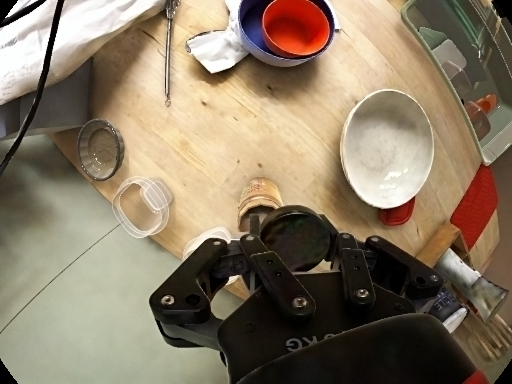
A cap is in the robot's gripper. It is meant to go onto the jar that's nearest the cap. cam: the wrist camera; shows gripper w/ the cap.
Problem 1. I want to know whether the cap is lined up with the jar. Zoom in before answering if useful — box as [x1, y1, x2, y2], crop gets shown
[210, 140, 360, 290]
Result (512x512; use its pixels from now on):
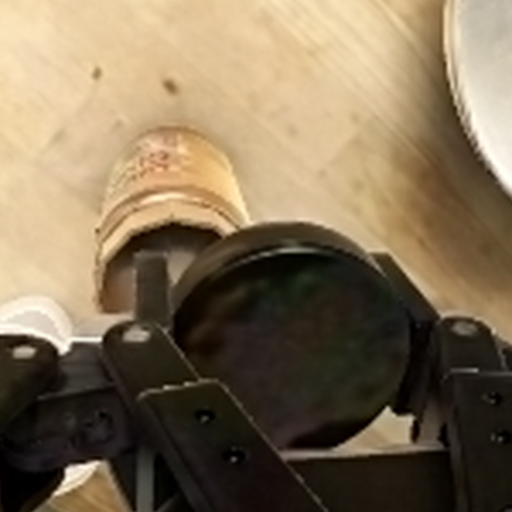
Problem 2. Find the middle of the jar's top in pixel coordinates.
(178, 294)
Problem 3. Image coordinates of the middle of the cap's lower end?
(280, 327)
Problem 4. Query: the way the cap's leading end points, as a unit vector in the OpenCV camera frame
[0.00, -0.29, 0.96]
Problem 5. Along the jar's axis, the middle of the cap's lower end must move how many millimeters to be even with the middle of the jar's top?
34 mm
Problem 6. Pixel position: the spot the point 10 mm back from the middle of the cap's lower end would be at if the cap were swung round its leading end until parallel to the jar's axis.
(288, 352)
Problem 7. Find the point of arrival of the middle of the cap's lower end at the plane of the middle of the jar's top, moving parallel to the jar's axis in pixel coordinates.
(257, 262)
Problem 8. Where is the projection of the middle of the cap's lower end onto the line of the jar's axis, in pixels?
(184, 365)
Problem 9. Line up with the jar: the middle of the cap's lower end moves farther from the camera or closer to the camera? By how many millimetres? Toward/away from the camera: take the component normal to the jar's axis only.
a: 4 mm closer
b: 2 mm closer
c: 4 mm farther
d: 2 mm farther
c
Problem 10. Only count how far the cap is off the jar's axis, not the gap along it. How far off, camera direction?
4 mm too close to the camera.
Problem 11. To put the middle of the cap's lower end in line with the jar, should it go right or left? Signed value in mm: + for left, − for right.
21
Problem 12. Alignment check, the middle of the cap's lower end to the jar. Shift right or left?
left
